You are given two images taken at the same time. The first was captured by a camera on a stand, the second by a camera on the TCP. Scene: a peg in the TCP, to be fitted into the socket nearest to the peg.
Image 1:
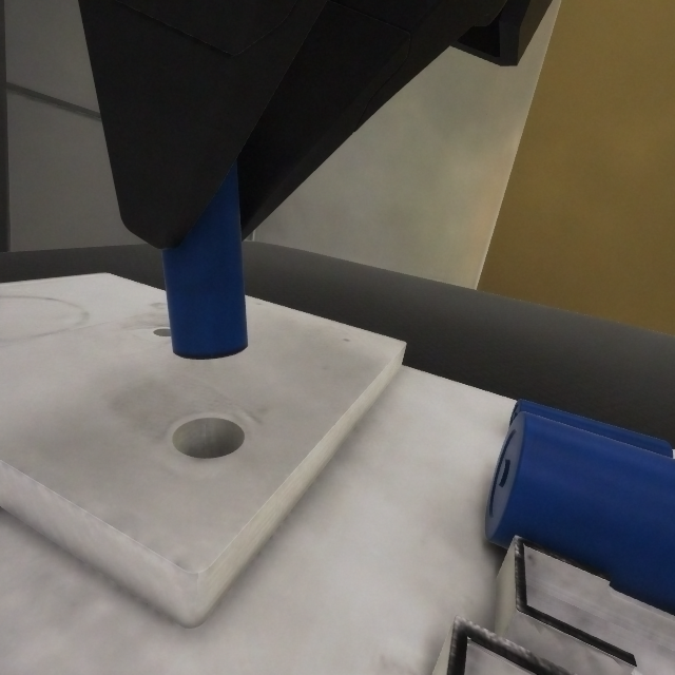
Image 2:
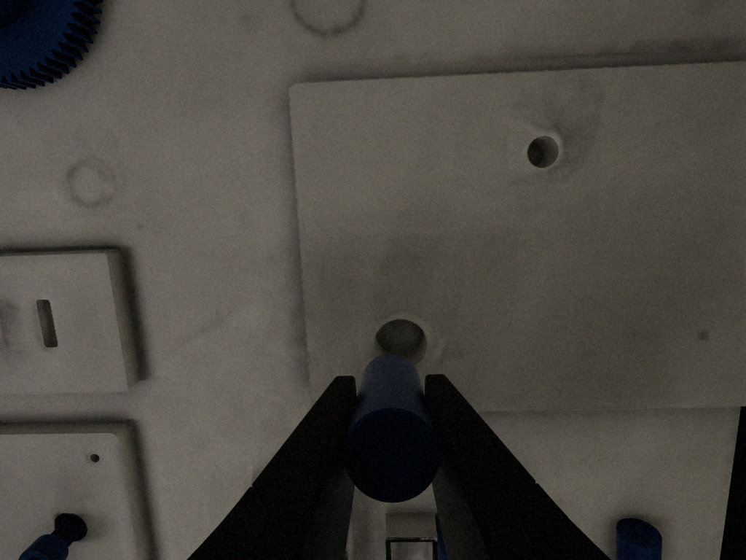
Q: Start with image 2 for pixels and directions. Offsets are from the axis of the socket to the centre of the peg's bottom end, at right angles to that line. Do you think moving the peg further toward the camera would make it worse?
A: No

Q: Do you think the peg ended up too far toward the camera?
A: No

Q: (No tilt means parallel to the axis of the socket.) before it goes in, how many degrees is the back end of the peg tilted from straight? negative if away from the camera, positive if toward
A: +11°

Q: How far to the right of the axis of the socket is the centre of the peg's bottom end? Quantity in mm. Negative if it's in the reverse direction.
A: -3

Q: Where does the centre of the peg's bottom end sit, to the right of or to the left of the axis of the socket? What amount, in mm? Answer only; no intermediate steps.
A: Left, 3 mm
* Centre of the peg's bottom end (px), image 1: (211, 349)
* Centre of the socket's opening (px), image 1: (209, 435)
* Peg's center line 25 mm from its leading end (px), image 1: (201, 232)
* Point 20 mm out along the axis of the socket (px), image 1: (214, 364)
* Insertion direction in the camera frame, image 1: [-0.17, 0.93, 0.33]
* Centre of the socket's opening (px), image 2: (400, 344)
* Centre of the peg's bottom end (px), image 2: (390, 382)
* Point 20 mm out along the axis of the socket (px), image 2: (402, 369)
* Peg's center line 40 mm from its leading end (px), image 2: (391, 436)
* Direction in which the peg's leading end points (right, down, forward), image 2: [0.04, -0.02, 1.00]
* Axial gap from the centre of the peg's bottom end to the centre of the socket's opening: 25 mm
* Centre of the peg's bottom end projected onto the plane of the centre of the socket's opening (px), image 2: (390, 349)
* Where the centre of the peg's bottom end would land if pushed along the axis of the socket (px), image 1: (205, 444)

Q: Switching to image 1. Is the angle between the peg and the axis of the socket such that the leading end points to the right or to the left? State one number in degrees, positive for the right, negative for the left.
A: 8
